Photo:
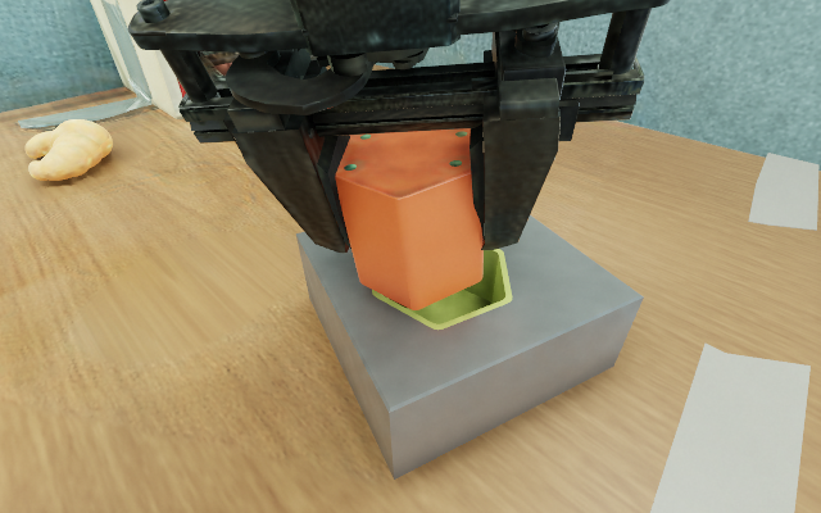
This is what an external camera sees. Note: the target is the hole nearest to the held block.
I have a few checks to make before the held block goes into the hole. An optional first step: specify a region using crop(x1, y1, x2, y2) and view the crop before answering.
crop(280, 120, 570, 410)
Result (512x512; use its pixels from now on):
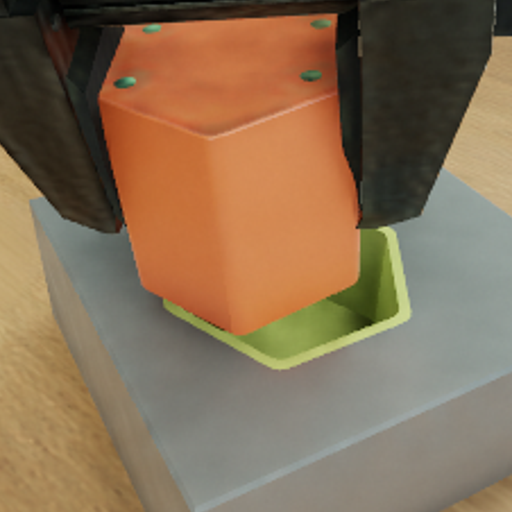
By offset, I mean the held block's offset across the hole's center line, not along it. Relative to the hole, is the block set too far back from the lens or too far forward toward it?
Too far back from the lens, 2 mm.
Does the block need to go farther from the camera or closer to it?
Closer to the camera, by 2 mm.
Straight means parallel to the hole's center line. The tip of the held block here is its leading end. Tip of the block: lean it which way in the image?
Left
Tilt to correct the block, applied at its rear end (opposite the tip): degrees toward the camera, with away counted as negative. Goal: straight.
-4°
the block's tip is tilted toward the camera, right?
no
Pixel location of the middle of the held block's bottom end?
x=248, y=244
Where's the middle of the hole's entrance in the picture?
x=283, y=268
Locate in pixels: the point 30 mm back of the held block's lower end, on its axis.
x=231, y=103
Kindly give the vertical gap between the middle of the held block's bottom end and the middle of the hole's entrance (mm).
4 mm
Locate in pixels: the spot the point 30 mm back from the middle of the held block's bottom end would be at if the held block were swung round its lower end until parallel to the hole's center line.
x=248, y=96
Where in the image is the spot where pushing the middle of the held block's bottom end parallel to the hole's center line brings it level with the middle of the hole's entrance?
x=248, y=261
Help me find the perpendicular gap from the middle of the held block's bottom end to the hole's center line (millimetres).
7 mm
